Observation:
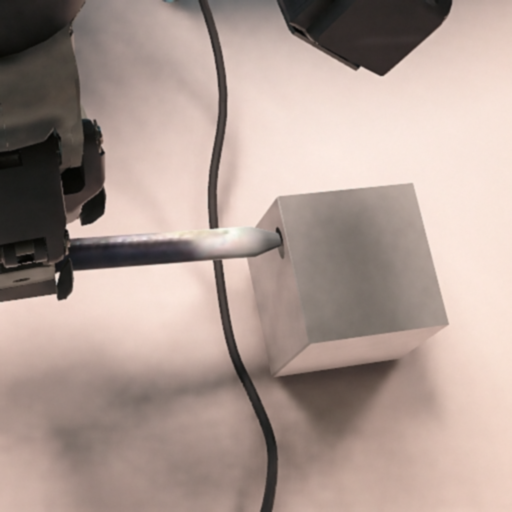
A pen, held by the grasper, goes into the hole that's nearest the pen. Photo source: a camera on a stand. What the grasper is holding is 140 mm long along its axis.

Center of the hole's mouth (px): (280, 243)
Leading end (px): (278, 239)
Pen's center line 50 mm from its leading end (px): (142, 250)
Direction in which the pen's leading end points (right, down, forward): [0.91, -0.07, 0.42]
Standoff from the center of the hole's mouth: 2.5 mm
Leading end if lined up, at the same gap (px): (273, 243)
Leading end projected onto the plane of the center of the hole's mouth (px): (285, 238)
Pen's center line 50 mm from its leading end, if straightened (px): (138, 255)
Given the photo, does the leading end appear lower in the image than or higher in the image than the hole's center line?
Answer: Higher
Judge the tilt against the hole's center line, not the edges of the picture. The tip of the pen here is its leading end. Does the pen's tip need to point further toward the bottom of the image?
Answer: No
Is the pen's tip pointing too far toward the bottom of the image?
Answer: Yes
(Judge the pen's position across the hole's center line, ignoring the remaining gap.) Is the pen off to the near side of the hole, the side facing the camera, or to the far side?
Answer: near
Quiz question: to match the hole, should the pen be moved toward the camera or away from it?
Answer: Away from it
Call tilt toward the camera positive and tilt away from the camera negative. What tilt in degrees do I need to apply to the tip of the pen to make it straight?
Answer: +7°
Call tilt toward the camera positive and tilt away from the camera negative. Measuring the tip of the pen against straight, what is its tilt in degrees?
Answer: -7°
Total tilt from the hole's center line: 7 degrees
